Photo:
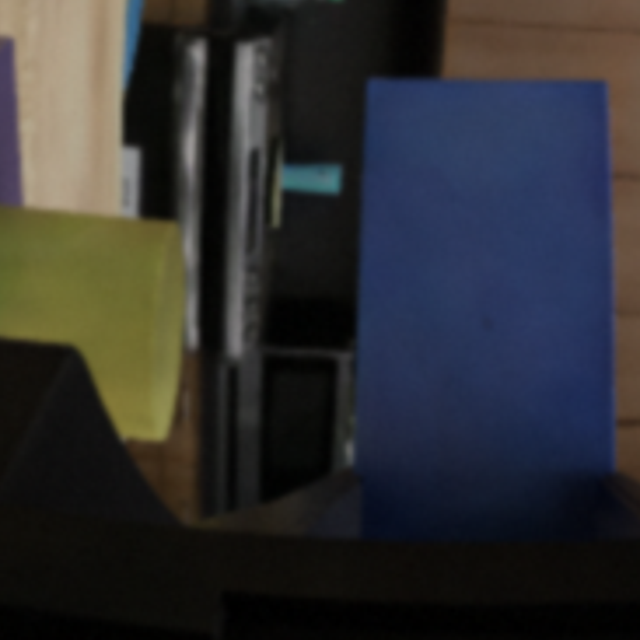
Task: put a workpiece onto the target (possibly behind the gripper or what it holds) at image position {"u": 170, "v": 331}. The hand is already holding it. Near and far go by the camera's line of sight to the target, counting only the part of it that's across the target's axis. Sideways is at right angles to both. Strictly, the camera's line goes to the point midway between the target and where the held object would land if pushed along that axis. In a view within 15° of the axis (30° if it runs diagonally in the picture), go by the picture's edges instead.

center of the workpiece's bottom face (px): (378, 343)
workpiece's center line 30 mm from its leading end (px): (551, 345)
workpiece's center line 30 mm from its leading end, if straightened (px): (548, 347)
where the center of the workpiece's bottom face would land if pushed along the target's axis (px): (174, 330)

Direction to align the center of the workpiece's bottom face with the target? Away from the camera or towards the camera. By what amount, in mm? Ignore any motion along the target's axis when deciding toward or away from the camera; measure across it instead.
Can't tell exactly from this view: probably between 9.0 mm towards and 10.0 mm away. A closer look or another angle would help.

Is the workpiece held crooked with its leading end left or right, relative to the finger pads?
left

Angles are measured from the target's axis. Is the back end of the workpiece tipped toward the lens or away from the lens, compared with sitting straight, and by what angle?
Toward the lens, 8°

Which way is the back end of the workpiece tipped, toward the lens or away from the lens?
Toward the lens
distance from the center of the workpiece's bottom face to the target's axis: 4.6 mm
